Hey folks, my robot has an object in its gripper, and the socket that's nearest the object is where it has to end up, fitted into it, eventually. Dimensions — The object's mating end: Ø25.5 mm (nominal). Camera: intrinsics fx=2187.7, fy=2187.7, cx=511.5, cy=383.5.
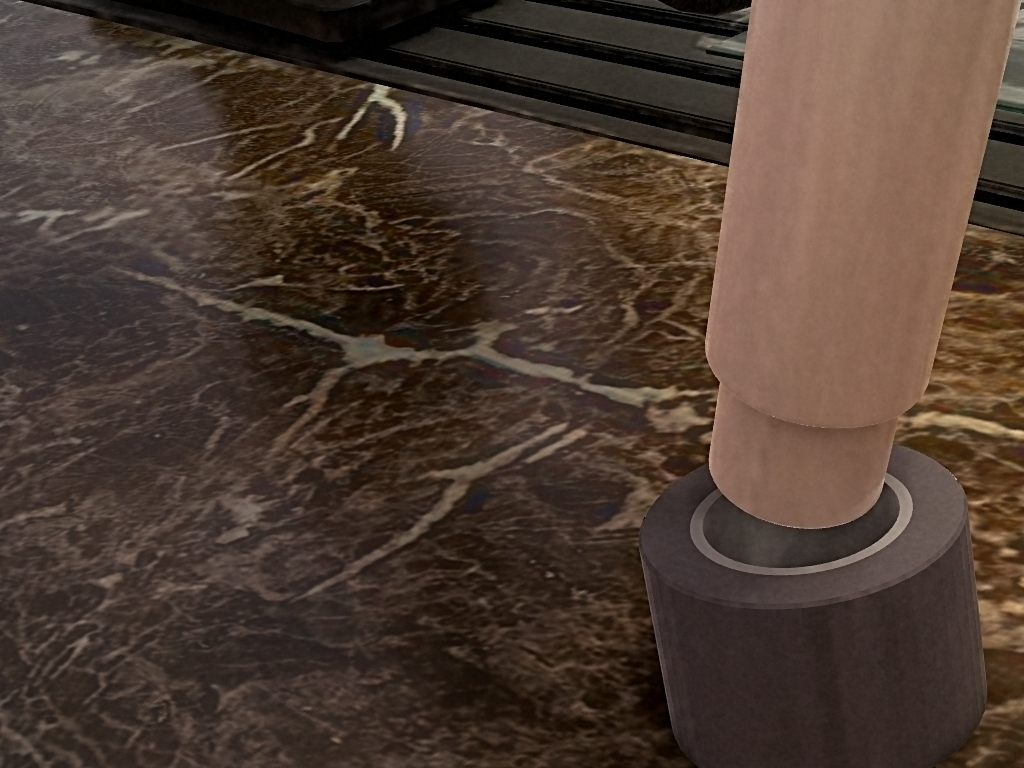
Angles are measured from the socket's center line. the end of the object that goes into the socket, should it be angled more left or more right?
right

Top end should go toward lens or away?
away

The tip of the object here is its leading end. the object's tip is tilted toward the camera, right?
no

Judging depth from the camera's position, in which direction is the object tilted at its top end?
Toward the camera's position
